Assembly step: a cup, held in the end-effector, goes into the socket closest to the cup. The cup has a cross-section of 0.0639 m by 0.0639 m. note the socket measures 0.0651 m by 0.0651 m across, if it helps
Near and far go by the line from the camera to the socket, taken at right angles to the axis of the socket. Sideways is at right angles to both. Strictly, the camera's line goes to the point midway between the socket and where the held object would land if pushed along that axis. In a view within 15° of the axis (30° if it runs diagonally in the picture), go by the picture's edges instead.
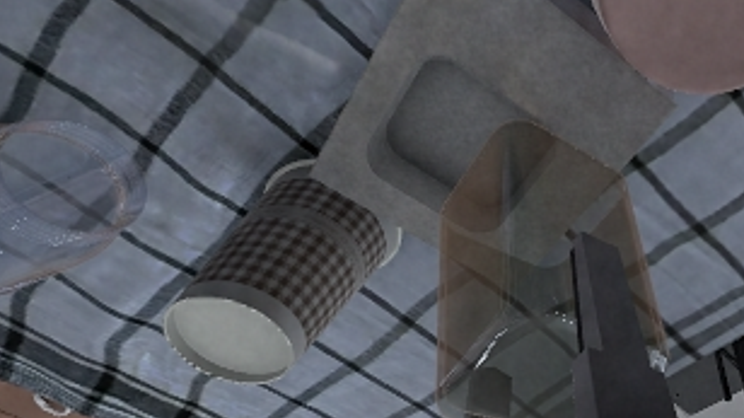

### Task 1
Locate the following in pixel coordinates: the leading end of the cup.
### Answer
(535, 202)
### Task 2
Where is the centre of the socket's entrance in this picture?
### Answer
(460, 152)
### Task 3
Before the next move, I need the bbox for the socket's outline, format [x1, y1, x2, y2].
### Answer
[355, 40, 568, 242]
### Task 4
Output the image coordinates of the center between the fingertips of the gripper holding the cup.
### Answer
(538, 318)
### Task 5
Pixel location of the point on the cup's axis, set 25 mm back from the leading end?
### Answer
(539, 240)
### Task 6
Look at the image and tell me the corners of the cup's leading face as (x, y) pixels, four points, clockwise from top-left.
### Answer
(509, 106), (638, 181), (555, 276), (429, 224)
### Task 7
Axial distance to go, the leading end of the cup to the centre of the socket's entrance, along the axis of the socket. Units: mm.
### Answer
9.5 mm
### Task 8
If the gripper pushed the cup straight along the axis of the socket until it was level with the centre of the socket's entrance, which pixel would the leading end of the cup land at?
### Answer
(537, 191)
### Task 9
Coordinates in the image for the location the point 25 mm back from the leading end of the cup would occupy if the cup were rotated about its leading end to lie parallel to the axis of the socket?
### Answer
(527, 234)
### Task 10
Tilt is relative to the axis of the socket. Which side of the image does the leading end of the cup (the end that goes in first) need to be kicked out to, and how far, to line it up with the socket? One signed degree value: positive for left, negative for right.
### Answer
-12°
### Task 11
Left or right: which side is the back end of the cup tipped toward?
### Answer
Right
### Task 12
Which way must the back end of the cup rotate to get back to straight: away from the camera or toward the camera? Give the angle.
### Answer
Toward the camera, 2°
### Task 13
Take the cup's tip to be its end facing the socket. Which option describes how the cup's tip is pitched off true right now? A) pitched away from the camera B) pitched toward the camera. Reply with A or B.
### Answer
B
